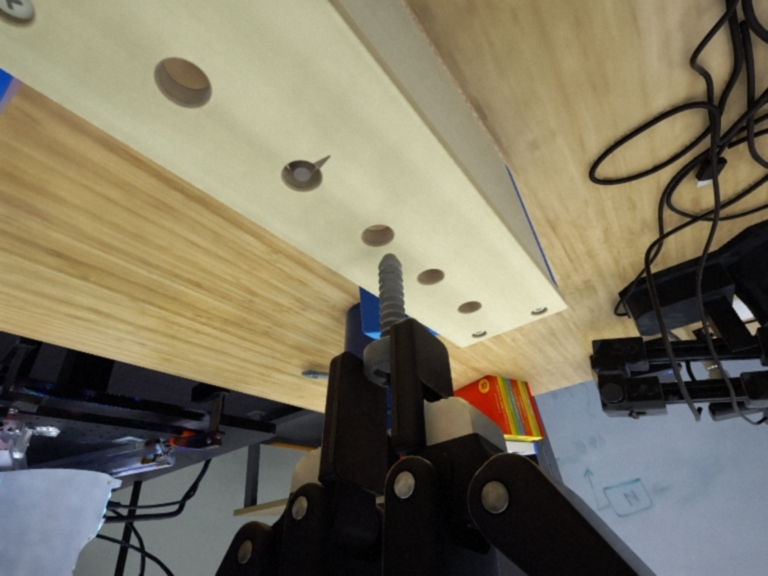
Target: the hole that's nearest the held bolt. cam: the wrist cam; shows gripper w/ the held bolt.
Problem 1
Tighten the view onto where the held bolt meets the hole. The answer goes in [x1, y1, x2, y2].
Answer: [320, 200, 460, 340]
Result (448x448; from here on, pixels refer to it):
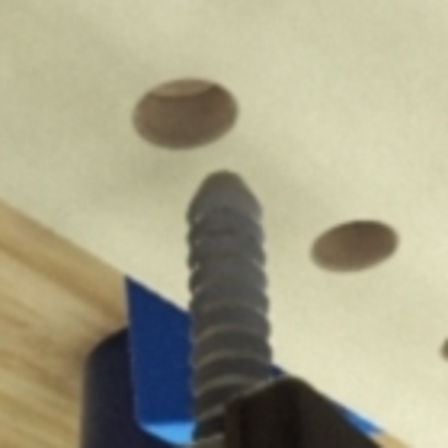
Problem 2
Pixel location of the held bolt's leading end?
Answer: (223, 186)
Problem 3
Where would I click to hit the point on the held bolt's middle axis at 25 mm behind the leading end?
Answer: (231, 353)
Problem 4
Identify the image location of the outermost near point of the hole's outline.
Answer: (180, 82)
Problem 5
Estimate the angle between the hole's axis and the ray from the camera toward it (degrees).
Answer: 49.5°
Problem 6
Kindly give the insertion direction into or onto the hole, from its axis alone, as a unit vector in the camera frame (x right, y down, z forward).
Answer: [-0.10, -0.83, 0.55]
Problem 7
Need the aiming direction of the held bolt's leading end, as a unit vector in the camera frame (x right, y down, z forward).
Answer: [-0.03, -0.77, 0.64]
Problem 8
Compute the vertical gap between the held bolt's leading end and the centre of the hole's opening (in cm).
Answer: 0.94 cm
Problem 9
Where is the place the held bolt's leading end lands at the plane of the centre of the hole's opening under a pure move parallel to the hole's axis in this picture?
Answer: (214, 127)
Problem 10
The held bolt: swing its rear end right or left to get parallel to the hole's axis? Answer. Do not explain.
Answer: right
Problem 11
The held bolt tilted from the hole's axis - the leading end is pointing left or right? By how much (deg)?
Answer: right, 4.0°
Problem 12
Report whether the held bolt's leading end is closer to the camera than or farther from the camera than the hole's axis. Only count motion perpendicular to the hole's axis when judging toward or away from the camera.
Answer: farther
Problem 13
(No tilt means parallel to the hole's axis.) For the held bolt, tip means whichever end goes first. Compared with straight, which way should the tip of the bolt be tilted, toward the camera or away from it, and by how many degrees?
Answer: Toward the camera, 6.6°
